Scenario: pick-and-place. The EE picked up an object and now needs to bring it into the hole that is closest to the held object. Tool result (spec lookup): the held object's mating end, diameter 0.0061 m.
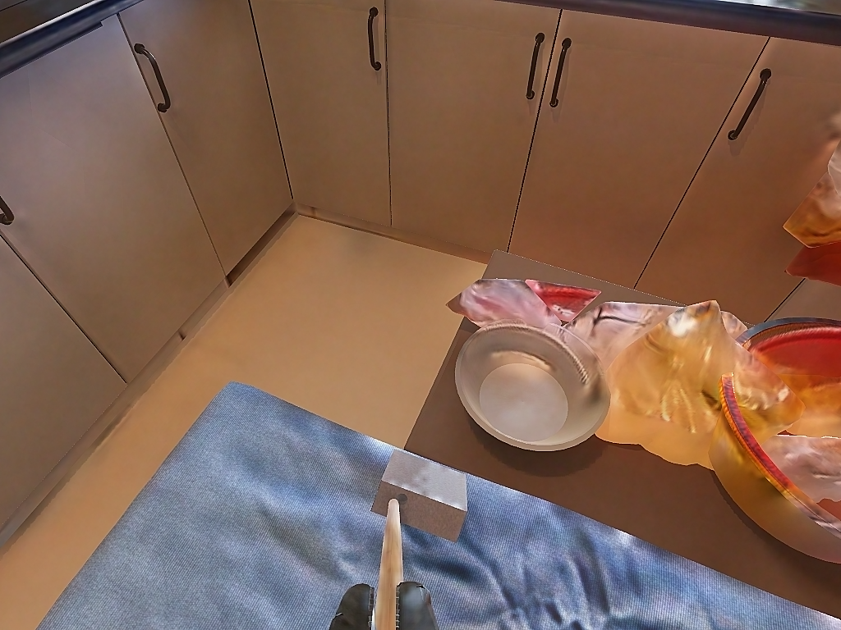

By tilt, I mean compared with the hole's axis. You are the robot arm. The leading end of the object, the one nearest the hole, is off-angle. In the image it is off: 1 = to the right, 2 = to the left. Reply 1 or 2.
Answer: 2

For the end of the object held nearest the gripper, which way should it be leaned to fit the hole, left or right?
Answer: left

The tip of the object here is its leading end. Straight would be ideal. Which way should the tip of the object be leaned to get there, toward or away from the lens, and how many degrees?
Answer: Toward the lens, 16°

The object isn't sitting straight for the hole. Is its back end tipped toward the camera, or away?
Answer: Toward

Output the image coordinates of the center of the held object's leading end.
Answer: (393, 503)

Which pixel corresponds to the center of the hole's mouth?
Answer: (401, 499)

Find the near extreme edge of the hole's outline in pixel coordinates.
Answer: (403, 493)

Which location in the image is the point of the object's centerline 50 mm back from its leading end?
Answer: (393, 519)

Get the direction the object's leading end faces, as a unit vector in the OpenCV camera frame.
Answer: [-0.05, 0.22, 0.98]

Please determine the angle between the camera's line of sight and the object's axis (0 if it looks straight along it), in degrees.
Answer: 8 degrees

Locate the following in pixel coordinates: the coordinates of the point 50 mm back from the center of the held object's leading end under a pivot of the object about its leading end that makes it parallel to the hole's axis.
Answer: (380, 546)

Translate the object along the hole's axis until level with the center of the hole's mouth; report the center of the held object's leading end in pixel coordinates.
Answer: (395, 498)

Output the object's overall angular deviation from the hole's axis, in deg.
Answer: 16 degrees
